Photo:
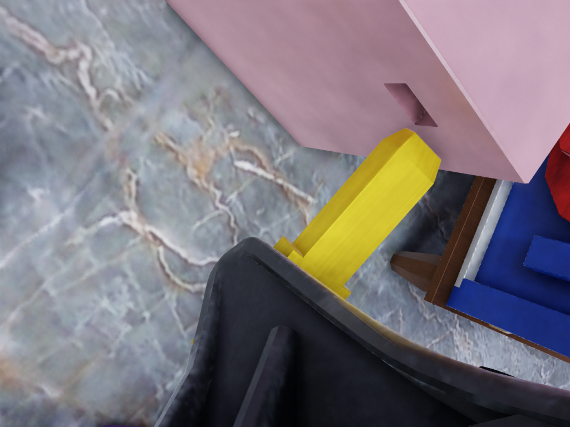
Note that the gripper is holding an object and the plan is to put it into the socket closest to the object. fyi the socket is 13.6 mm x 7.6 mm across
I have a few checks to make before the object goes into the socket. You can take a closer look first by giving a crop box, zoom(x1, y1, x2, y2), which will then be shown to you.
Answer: zoom(190, 20, 510, 340)
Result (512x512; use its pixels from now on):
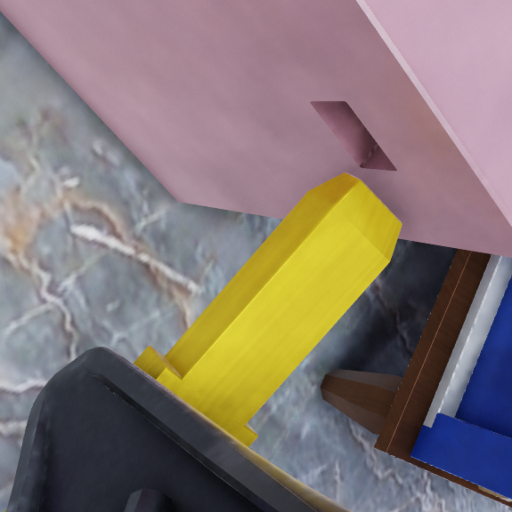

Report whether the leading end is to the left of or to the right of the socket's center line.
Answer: Right

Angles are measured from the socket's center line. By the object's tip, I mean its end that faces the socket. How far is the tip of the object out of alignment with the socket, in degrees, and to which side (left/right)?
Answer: 4.5 degrees, right

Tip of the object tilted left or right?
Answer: Right

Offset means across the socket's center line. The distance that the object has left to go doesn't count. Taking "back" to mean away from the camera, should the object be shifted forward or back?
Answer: back

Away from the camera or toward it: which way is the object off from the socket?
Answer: toward

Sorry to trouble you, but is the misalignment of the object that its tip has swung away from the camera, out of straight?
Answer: No

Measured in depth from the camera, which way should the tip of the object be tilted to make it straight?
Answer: Away from the camera

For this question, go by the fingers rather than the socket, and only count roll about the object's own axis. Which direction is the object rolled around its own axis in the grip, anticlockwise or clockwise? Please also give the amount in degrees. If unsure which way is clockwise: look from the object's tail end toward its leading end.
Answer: Anticlockwise, 1.0°

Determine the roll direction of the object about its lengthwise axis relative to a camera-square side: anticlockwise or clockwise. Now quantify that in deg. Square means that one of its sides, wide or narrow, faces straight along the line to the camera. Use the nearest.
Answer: Clockwise, 35.7°

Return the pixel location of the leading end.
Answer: [374, 197]

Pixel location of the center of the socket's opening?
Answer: [353, 136]

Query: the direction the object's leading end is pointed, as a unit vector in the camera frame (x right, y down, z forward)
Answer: [0.65, -0.75, -0.08]

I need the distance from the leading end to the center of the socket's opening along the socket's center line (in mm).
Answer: 7 mm

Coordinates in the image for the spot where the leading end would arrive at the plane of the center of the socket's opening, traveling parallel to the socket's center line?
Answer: [402, 159]

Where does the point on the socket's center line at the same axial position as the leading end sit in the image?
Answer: [325, 173]

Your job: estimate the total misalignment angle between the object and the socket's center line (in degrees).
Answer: 15.6°
